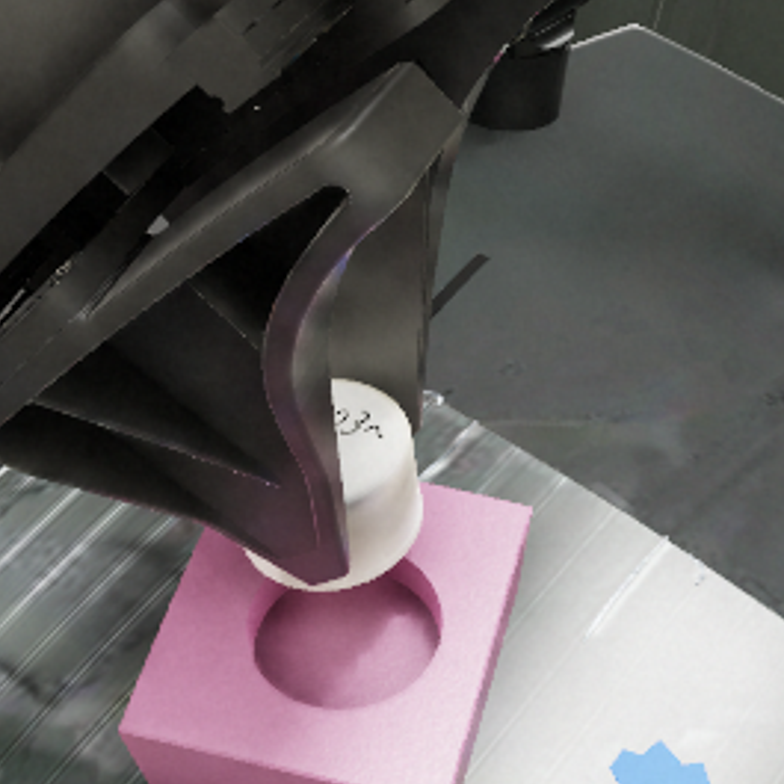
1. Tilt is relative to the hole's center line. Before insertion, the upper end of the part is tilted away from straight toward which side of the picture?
Left
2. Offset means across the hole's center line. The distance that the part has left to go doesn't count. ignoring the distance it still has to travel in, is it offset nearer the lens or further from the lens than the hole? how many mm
further from the lens, 23.6 mm
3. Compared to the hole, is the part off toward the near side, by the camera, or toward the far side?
Toward the far side, 23.6 mm.
